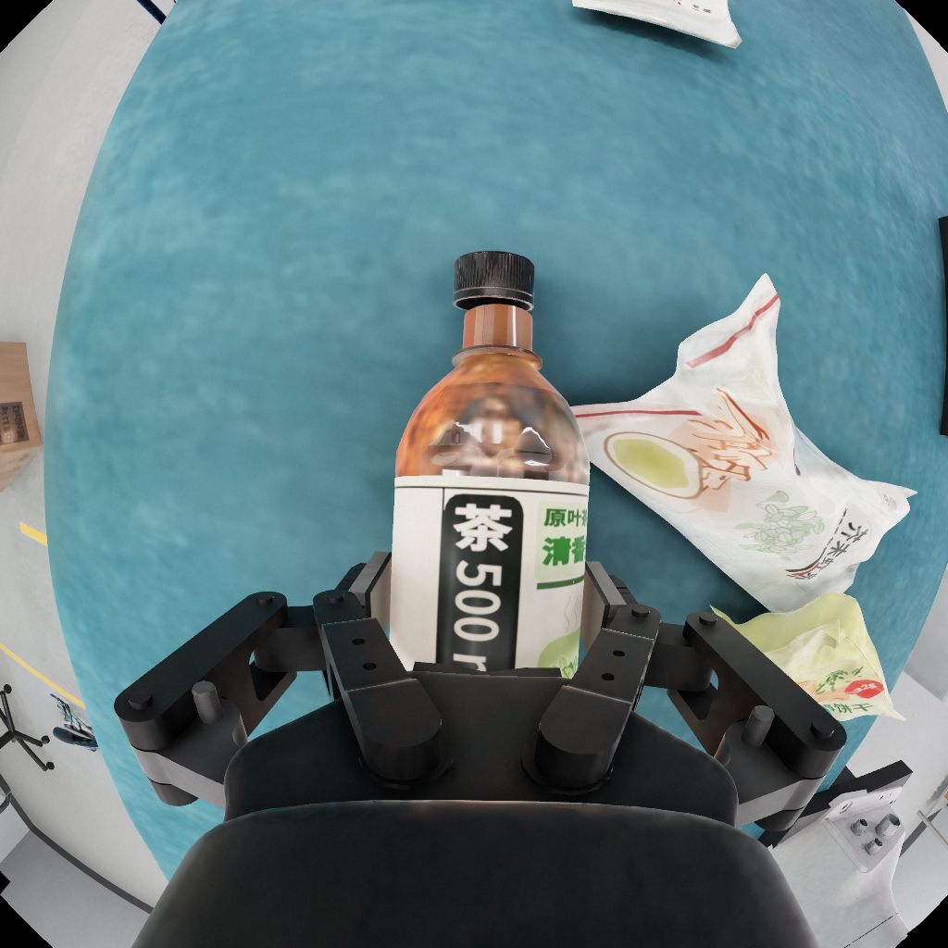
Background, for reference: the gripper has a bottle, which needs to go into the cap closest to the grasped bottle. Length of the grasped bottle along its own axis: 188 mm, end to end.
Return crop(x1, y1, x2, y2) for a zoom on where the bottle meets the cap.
crop(280, 210, 660, 590)
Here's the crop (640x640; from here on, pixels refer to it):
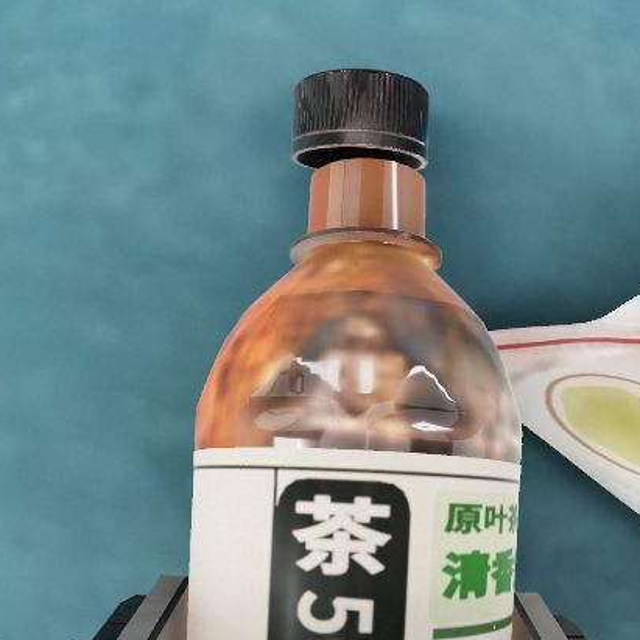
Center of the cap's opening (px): [359, 161]
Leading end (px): [368, 183]
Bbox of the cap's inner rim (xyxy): [297, 146, 421, 173]
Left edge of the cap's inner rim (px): [296, 159]
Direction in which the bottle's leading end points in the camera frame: [0.05, -1.00, 0.07]
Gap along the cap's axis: 4.8 mm
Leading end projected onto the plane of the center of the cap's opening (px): [369, 162]
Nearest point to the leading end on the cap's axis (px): [358, 182]
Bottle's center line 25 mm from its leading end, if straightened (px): [363, 296]
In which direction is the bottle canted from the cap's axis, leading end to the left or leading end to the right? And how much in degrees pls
0 degrees
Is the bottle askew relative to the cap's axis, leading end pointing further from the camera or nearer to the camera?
Further
